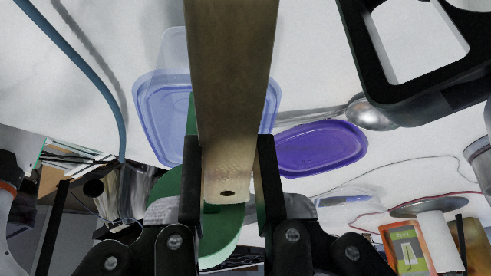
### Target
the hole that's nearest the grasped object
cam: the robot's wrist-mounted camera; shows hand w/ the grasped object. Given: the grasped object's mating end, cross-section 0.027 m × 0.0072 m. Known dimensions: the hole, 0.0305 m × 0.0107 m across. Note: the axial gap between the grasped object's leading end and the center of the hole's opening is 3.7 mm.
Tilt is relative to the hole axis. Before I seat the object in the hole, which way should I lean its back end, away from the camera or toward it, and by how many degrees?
Toward the camera, by 3 degrees.
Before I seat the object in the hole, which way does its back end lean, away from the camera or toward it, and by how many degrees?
Away from the camera, by 3 degrees.
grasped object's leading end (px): [227, 199]
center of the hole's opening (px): [196, 205]
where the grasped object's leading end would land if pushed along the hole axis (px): [227, 201]
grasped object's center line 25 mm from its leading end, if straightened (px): [228, 185]
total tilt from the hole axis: 3 degrees
